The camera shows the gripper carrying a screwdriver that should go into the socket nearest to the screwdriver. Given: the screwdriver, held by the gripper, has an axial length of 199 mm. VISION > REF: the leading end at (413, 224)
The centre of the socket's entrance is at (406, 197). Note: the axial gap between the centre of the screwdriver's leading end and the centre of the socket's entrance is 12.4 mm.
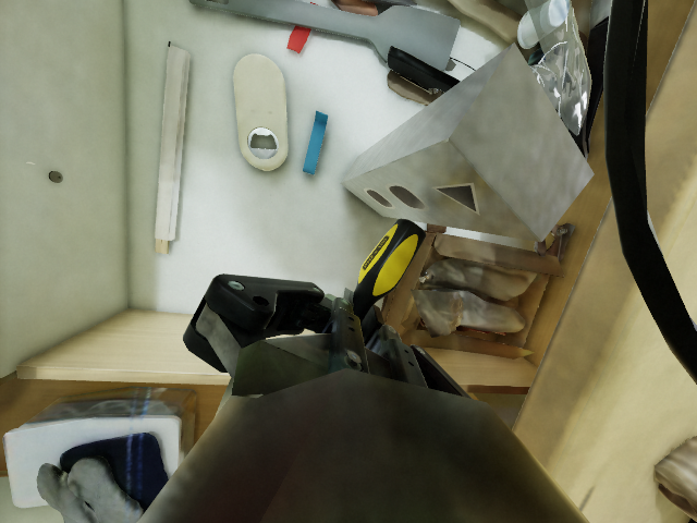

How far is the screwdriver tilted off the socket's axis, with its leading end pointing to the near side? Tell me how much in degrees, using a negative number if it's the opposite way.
0
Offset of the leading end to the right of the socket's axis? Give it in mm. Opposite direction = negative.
+15
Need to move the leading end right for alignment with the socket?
No
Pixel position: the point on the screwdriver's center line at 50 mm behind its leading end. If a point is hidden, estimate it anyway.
(375, 280)
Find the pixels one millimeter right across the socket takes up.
1.4
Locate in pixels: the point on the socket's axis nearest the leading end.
(396, 212)
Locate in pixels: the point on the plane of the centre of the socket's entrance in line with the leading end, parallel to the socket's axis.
(423, 210)
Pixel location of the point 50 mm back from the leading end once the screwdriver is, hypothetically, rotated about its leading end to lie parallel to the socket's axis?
(374, 280)
